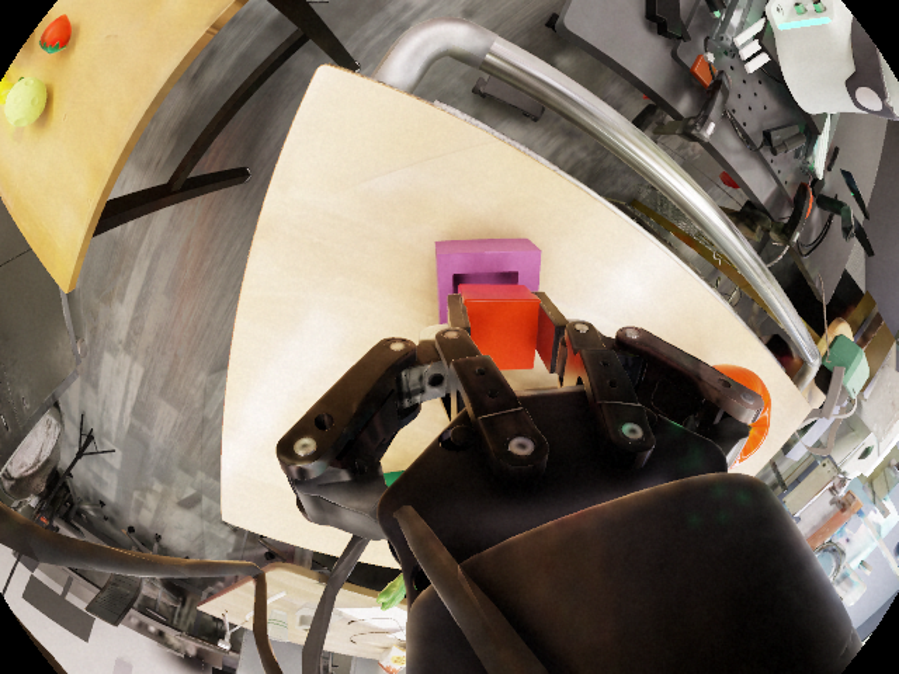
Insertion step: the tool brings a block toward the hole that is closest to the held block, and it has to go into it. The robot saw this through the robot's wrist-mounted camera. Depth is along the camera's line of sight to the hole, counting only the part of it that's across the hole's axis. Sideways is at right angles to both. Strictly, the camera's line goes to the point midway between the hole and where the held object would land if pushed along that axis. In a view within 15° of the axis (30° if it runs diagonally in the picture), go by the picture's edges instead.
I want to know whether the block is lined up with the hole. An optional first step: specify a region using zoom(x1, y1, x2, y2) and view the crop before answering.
zoom(430, 240, 580, 390)
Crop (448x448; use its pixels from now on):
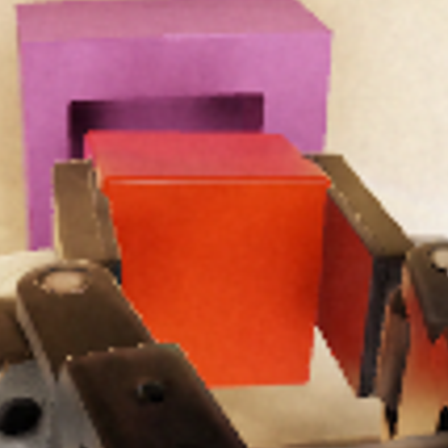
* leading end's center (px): (180, 227)
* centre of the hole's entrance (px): (166, 187)
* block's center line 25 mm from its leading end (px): (210, 283)
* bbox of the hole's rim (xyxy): [67, 92, 264, 278]
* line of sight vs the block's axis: 21.5°
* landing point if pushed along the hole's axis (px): (169, 199)

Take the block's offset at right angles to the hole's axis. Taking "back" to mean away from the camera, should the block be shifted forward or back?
forward

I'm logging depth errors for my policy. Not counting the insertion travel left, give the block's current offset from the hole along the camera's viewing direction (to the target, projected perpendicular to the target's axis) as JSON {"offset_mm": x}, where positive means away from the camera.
{"offset_mm": 2.4}

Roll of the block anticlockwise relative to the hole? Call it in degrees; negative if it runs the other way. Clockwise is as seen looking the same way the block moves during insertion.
-3.0

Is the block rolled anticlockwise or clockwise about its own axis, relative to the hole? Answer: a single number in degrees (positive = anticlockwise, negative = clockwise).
-3.0

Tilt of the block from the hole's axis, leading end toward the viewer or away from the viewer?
away

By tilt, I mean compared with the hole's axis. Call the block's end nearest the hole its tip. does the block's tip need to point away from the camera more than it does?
no
